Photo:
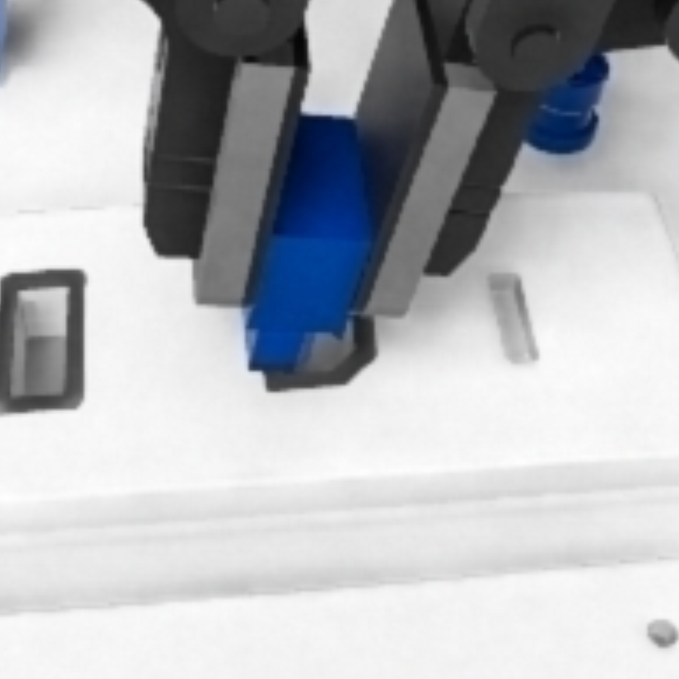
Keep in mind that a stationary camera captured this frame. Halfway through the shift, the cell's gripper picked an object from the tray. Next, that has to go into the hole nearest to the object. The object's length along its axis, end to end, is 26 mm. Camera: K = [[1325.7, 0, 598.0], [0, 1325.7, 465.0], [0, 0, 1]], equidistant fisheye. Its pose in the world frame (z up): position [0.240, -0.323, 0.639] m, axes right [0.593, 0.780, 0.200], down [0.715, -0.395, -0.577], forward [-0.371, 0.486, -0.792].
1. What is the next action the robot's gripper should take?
Swing the object's top 9° left, pivoting on its leading end. Shift the object 5 mm right and 5 mm farther from the camera. Then guide it straight in.

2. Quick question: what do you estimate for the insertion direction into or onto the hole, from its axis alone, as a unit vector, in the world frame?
[0.00, 0.00, -1.00]

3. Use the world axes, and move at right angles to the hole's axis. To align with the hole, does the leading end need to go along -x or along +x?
-x

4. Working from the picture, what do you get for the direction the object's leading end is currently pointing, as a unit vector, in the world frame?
[-0.08, -0.13, -0.99]

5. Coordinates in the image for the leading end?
(273, 321)

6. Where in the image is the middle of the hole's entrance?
(314, 319)

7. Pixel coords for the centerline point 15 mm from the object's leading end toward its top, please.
(295, 240)

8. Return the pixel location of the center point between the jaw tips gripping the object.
(302, 214)

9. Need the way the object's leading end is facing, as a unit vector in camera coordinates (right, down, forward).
[-0.35, 0.56, 0.75]

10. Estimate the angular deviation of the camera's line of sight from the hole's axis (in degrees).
42

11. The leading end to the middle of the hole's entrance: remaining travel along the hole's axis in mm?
5 mm

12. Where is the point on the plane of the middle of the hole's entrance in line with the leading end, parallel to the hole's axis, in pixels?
(273, 346)

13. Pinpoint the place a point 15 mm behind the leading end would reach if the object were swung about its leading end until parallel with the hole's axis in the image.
(275, 238)

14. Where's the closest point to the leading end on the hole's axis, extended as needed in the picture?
(315, 293)
